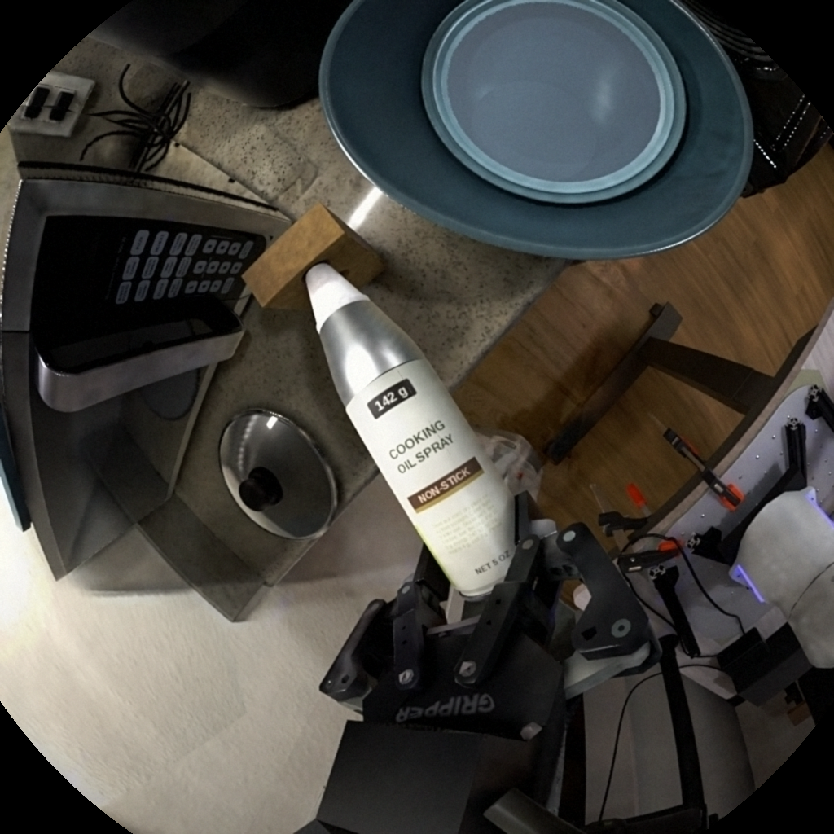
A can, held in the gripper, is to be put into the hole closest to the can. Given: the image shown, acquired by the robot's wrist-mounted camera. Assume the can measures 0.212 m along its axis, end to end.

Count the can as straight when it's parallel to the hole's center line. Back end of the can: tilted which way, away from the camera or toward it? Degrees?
Toward the camera, 16°
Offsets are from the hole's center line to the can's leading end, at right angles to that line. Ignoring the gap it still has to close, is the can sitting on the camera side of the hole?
Yes
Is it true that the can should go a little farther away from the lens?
Yes
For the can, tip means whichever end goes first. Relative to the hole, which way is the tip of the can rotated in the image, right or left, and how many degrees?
Right, 4 degrees
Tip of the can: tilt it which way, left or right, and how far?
4° to the left
